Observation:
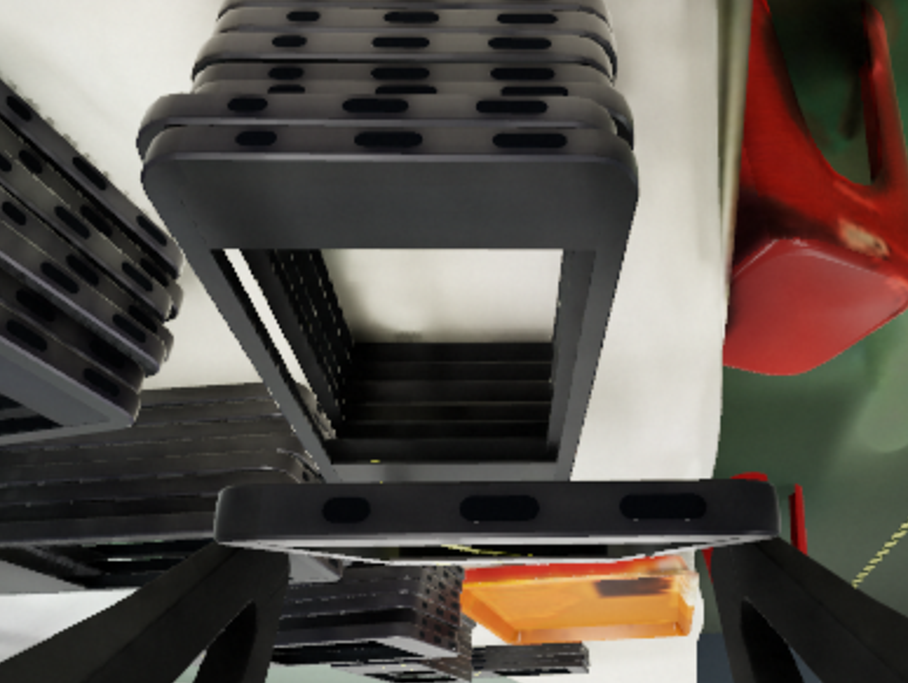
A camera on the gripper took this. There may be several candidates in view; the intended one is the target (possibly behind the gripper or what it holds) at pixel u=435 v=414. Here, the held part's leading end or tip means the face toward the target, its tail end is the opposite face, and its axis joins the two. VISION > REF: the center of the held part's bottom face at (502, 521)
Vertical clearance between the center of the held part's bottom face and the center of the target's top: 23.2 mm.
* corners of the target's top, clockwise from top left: (113, 153), (653, 156), (562, 517), (346, 519)
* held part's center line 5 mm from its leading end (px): (502, 542)
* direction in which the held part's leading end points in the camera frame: [-0.01, -0.95, 0.32]
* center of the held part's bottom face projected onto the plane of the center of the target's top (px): (502, 434)
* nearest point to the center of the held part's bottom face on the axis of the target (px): (430, 505)

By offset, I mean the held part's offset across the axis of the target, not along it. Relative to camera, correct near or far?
Near

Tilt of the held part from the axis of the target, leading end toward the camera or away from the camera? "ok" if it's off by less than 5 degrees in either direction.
toward

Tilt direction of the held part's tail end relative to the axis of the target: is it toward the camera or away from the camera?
away

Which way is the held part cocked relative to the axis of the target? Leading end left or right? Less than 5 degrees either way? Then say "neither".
neither

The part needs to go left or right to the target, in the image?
Left

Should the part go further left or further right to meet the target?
left
